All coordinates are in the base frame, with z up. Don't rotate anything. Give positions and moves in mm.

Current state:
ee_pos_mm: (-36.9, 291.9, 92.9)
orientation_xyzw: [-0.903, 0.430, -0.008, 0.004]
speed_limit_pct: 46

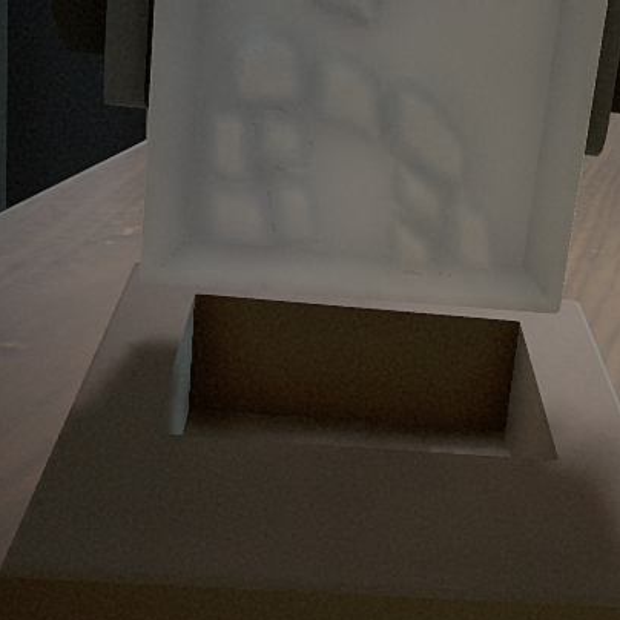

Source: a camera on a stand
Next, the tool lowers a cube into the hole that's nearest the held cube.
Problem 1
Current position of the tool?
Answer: (-36.9, 291.9, 92.9)

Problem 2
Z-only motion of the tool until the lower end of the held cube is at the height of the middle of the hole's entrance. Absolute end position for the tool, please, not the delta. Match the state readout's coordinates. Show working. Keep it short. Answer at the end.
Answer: Now at (-36.9, 291.9, 92.9)
Move by (0.0, 0.0, -22.2)
x: -36.9 + 0.0 = -36.9
y: 291.9 + 0.0 = 291.9
z: 92.9 - 22.2 = 70.7
Final answer: (-36.9, 291.9, 70.7)
